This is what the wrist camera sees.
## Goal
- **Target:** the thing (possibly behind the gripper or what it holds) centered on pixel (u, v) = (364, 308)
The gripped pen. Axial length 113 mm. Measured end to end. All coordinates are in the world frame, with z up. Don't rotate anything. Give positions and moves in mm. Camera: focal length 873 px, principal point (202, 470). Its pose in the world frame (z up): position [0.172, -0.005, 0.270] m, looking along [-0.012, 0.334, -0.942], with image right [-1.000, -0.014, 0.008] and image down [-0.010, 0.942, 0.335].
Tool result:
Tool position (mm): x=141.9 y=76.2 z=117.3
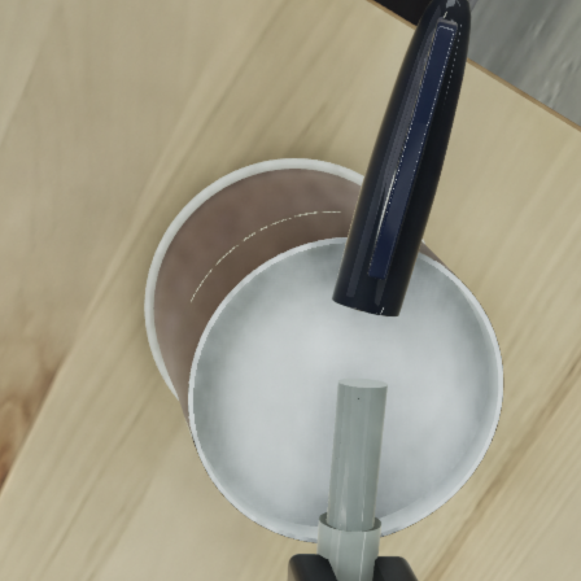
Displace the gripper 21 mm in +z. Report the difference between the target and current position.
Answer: x=0.0 y=0.0 z=21.0
